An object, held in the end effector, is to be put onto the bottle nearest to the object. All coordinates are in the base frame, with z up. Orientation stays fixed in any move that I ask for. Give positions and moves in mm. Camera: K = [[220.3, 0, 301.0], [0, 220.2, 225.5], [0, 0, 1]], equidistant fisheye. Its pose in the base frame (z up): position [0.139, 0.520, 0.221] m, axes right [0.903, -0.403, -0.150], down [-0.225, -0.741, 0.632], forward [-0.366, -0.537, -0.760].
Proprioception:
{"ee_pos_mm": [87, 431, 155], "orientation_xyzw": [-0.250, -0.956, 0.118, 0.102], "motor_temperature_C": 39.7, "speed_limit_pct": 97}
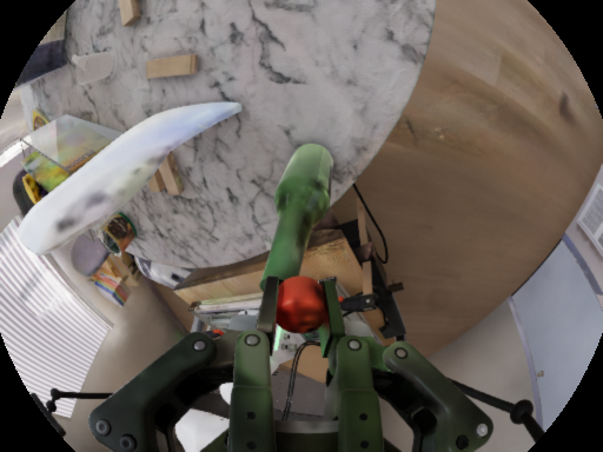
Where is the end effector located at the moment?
[87, 431, 155]
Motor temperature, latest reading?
39.7 C
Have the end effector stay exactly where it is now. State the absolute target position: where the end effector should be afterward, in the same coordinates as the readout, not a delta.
[87, 431, 155]
